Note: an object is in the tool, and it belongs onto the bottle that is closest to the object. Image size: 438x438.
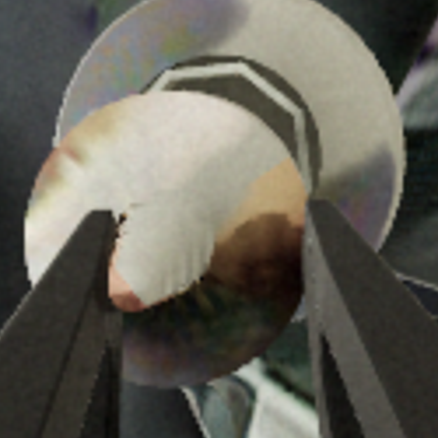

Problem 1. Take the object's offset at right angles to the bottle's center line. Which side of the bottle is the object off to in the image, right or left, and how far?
Left, 3.9 mm
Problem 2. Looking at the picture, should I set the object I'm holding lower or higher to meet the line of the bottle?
higher
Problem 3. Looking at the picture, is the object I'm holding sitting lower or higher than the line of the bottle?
lower
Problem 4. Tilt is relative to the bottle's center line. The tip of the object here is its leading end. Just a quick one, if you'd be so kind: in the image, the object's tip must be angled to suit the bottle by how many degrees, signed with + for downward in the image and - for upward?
+2°
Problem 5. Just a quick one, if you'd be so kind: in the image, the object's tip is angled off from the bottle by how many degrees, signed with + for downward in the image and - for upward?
-2°
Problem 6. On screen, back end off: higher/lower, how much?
Lower, 2°
